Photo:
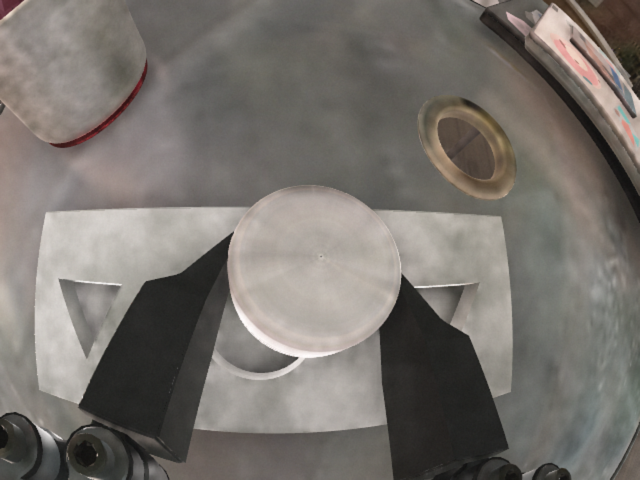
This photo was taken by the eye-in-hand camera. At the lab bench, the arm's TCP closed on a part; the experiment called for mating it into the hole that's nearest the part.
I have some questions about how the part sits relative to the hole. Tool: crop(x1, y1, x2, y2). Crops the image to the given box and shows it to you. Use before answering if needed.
crop(150, 140, 470, 460)
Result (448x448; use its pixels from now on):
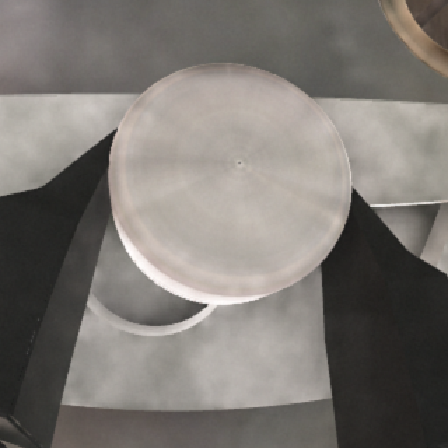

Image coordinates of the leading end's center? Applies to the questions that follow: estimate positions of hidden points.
(219, 197)

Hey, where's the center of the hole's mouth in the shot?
(149, 252)

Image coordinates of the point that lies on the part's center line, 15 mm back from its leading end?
(234, 171)

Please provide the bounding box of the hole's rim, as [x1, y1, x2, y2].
[66, 167, 235, 336]

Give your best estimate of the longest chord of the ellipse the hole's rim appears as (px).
171 px

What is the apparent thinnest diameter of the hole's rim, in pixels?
166 px

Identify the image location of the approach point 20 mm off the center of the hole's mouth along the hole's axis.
(139, 257)

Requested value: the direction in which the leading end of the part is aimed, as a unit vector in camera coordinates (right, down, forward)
[-0.21, 0.43, 0.88]

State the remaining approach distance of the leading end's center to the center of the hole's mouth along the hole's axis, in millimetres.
Unclear from nearly end-on: roughly 19 to 31 mm. A look from the side would settle it.

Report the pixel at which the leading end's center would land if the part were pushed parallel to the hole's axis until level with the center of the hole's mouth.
(213, 205)

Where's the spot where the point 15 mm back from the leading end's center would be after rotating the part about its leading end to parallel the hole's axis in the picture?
(227, 189)

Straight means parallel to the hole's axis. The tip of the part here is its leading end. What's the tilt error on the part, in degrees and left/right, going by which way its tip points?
5° left

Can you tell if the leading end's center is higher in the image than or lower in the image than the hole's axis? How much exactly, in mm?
higher, 12.4 mm

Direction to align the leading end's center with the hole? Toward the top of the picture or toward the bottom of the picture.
down

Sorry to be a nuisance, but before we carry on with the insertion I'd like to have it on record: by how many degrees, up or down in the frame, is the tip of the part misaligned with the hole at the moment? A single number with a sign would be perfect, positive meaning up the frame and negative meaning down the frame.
-12°

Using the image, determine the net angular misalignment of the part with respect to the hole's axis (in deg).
13°
